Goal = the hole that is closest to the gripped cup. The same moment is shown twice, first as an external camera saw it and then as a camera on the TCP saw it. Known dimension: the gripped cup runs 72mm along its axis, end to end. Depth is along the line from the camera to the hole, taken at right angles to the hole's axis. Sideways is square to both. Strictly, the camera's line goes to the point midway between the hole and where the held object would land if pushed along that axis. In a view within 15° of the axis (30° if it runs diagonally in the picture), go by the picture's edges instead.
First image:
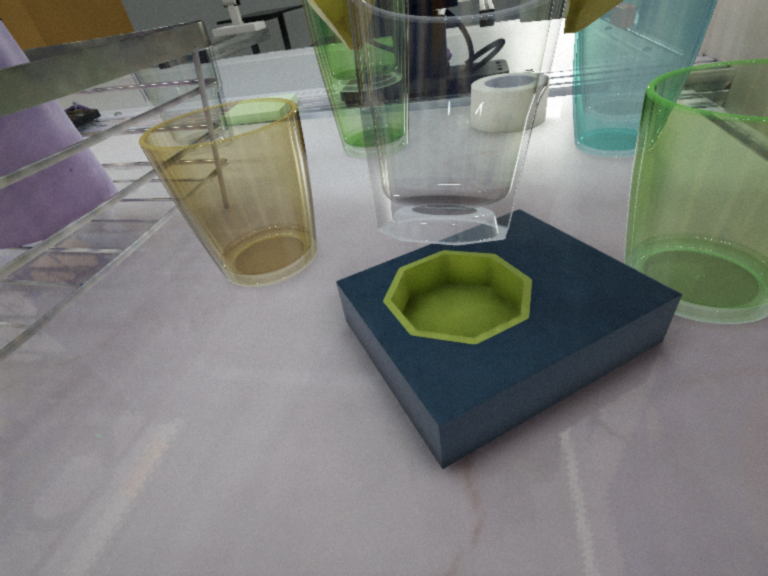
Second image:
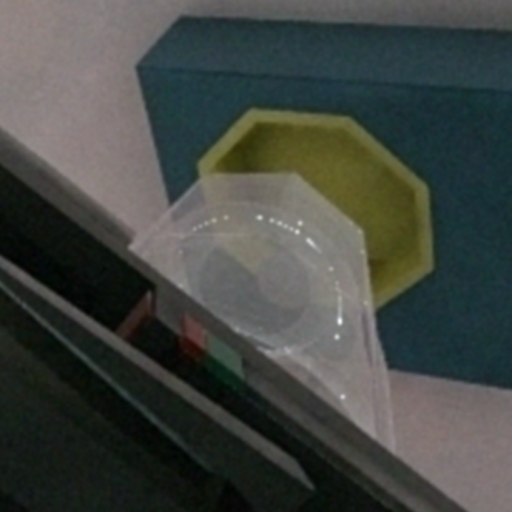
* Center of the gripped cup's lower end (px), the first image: (443, 229)
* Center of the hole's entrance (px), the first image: (457, 290)
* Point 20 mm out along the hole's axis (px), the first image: (456, 247)
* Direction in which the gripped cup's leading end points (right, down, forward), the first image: [0.00, 0.94, 0.34]
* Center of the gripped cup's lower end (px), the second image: (259, 271)
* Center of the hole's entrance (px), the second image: (313, 215)
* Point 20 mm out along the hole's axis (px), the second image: (282, 271)
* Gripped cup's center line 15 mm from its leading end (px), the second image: (247, 305)
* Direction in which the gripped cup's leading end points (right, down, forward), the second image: [0.15, -0.43, 0.89]
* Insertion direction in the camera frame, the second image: [0.36, -0.61, 0.70]
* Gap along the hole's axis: 26 mm
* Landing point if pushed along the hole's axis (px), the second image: (302, 198)
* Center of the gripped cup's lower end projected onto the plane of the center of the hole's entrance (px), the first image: (446, 286)
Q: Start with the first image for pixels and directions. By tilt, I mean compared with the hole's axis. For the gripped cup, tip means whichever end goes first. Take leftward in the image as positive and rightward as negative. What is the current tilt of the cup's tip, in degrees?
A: 5°
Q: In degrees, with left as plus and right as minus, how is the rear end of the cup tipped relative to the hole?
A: -5°
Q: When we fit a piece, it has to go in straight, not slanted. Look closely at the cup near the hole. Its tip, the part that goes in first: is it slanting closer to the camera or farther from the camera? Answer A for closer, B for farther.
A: A
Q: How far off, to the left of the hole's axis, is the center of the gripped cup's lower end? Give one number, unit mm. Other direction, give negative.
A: +4
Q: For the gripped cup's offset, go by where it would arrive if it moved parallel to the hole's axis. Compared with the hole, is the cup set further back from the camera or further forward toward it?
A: Further back
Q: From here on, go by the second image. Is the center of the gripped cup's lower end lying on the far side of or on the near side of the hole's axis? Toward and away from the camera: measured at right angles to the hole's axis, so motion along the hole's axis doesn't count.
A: Near side
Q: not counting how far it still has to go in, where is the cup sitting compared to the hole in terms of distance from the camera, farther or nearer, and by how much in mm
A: nearer, 3 mm
